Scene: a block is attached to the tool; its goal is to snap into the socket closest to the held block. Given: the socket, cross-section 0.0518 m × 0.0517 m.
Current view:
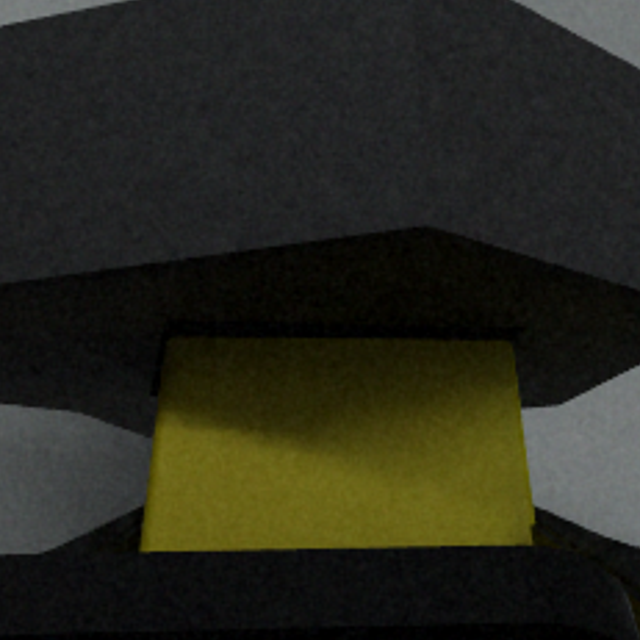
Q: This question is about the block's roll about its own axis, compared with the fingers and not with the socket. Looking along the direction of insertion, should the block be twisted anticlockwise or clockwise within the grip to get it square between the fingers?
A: anticlockwise

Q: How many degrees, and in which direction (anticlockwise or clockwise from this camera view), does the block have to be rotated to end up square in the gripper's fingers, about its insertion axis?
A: 6°, anticlockwise

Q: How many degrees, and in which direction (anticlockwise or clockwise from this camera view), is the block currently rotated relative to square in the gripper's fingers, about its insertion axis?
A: 6°, clockwise

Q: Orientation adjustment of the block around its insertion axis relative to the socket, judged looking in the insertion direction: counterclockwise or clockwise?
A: clockwise

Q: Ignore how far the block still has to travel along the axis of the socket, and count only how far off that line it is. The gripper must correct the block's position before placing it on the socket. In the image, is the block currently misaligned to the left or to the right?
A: To the right

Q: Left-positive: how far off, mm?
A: -0.9 mm

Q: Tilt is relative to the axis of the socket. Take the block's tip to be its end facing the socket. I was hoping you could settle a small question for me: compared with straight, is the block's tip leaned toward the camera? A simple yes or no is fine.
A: No

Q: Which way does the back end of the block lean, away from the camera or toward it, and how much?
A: Toward the camera, 8 degrees.

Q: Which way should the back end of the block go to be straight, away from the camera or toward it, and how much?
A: Away from the camera, 8 degrees.
